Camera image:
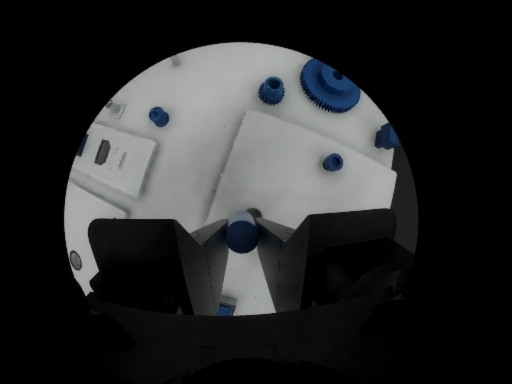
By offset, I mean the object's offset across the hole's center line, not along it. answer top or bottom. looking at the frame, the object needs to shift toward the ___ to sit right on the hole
top
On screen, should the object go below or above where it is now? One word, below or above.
above
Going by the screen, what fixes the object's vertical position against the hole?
Bring it higher
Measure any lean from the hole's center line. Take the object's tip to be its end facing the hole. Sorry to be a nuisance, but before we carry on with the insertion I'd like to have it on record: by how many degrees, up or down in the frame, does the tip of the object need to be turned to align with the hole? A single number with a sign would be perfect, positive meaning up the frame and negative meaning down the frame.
-2°
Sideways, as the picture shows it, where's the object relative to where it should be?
Too far left
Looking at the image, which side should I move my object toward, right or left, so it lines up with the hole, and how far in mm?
Right, 7.5 mm
